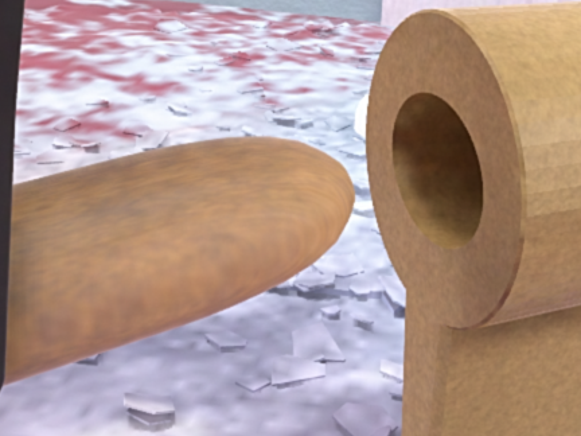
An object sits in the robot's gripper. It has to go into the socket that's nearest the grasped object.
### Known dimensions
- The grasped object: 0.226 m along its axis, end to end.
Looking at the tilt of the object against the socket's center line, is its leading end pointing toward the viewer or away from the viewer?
Toward
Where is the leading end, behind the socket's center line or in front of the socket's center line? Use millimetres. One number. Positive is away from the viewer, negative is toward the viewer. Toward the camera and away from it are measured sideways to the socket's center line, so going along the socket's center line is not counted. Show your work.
Leading end at (346, 182), socket at (434, 169)
Gap along the axis ≈ 20.5 mm
Pushed straight in, it lands at (463, 166)
Its miss has a component of 29.0 px toward the viewer
Scale that way ≈ 2.96 px/mm
Offset = 29.0 / 2.96 = 9.8 mm
Answer: -9.8
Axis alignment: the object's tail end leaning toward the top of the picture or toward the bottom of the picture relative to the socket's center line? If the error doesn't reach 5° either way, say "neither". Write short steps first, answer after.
Leading end at (346, 182)
30 mm back along its center line: (150, 240)
If it were straight, that would be at (147, 209)
The difference has a component of 31.1 px toward the bottom of the picture
At about 7.27 px/mm, that's 31.1 / 7.27 = 4.3 mm
Its tail end leans asin(4.3 / 30) = 8° that way, so its leading end points toward the top of the picture
Answer: Down
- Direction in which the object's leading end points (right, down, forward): [0.84, -0.23, 0.48]
